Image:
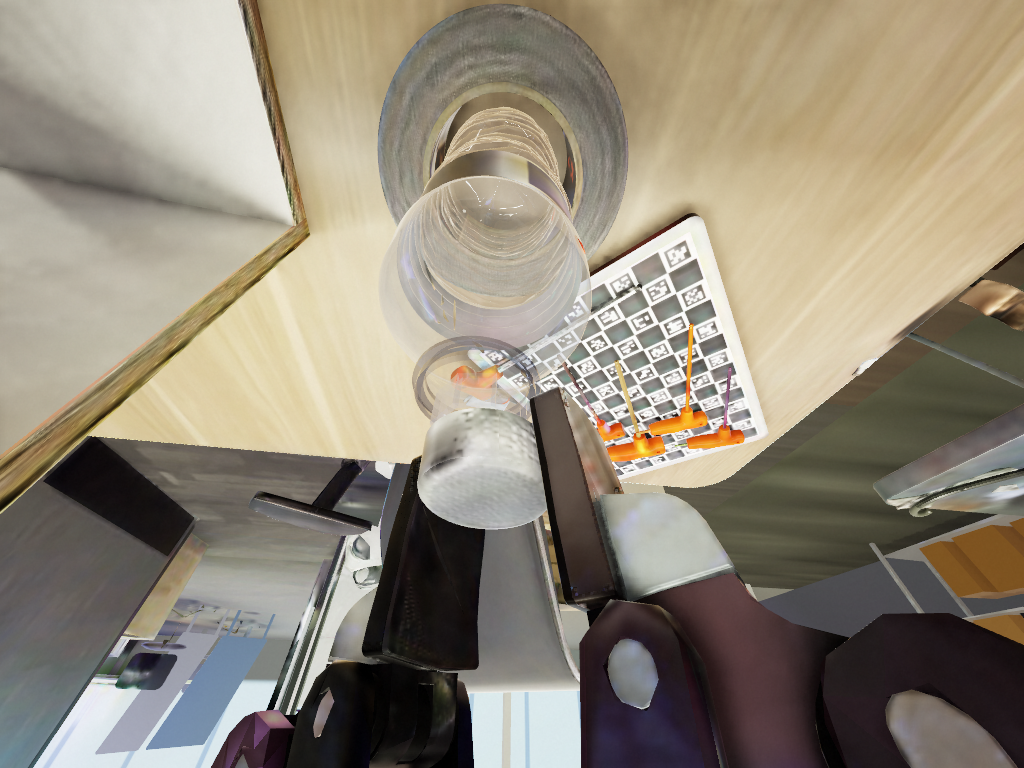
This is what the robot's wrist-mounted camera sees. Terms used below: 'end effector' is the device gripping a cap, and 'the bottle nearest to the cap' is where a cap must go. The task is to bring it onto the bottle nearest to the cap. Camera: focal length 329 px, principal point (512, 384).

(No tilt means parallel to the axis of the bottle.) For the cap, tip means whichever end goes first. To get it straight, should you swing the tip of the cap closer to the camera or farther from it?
closer

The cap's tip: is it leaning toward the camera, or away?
away

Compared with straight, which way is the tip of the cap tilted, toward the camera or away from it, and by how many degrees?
Away from the camera, 4°

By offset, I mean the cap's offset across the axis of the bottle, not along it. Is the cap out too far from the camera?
Yes

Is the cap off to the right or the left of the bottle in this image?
The right
